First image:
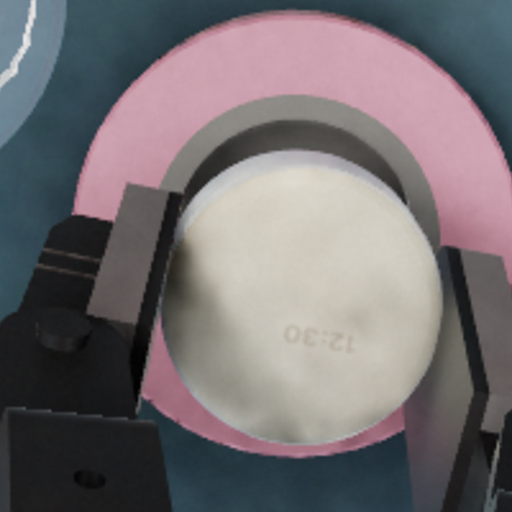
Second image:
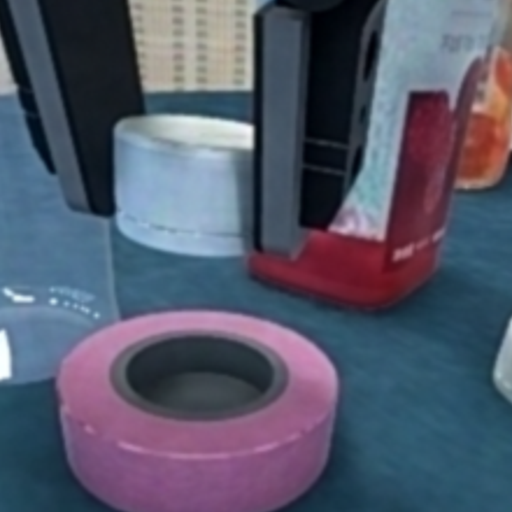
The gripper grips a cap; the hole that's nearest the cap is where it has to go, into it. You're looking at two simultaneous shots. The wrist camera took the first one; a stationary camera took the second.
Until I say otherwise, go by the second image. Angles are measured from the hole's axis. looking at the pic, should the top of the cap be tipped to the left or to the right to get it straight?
left

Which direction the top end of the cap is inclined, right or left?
It is inclined to the right.
